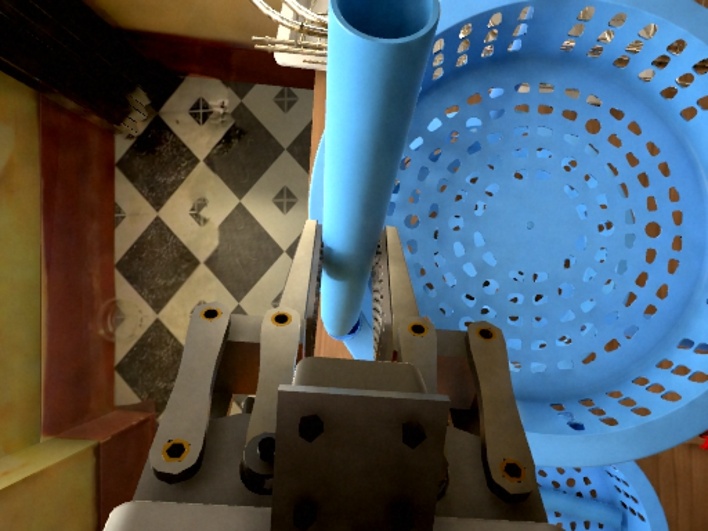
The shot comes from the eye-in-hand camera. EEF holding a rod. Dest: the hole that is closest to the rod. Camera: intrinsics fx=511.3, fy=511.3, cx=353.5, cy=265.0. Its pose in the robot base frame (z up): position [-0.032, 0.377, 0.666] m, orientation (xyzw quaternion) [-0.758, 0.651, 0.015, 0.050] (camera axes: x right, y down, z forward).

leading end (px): (338, 322)
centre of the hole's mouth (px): (343, 321)
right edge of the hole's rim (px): (359, 321)
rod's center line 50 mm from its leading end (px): (342, 293)
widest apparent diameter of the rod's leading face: 30 px
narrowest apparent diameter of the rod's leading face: 28 px
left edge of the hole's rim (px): (326, 321)
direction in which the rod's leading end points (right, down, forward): [-0.07, 0.39, 0.92]
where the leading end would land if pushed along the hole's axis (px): (339, 322)
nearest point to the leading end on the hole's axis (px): (342, 322)
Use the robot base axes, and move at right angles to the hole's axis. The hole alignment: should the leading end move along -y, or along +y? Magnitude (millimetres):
-y, 2.2 mm
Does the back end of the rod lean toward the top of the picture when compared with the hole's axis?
yes
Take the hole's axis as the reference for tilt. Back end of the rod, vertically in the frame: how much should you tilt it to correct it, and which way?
19.8°, down
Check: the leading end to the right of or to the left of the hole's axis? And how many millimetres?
left, 2.2 mm
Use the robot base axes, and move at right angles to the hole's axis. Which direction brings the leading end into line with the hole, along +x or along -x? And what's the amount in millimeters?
+x, 0.7 mm
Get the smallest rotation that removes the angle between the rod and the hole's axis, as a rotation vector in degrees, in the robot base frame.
[-6, -21, 0]
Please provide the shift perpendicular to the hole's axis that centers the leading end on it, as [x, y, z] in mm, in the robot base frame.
[0.7, -2.2, 0.0]
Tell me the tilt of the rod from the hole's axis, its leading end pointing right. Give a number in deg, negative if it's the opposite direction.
-8.7
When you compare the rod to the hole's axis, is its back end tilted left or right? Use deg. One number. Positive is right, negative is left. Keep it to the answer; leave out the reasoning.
8.7
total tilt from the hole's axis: 21.7°
